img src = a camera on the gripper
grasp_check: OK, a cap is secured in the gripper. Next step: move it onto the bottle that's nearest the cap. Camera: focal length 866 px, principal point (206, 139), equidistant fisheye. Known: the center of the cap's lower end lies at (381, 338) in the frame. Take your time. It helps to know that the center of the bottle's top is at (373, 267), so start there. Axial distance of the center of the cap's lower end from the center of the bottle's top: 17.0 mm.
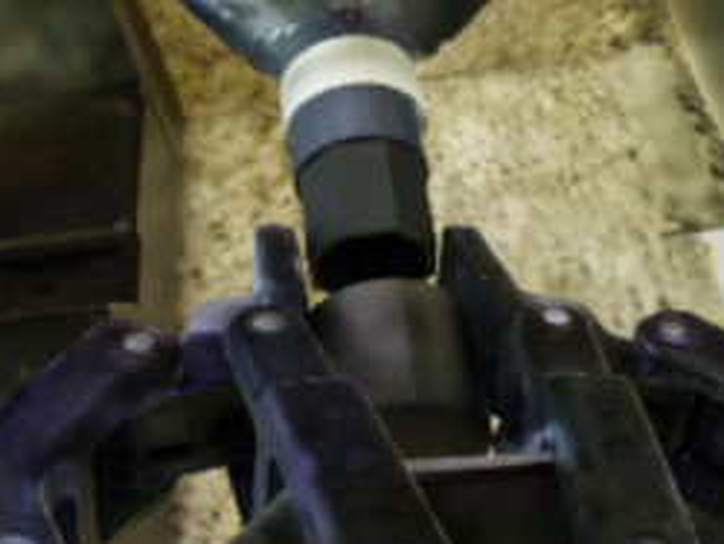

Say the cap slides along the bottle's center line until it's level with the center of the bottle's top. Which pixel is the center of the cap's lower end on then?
(372, 260)
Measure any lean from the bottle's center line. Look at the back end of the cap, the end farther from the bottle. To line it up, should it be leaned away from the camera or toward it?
Away
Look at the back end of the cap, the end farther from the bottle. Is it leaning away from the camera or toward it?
Toward it
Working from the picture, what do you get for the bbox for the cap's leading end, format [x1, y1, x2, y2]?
[292, 277, 469, 390]
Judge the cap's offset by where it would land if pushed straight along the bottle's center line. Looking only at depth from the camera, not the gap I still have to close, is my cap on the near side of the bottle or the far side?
It's on the near side.
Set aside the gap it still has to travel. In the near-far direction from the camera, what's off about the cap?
It's too near the camera.
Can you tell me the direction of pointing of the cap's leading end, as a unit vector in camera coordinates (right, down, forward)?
[0.03, -0.61, 0.79]
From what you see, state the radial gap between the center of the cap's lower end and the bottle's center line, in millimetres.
2.4 mm
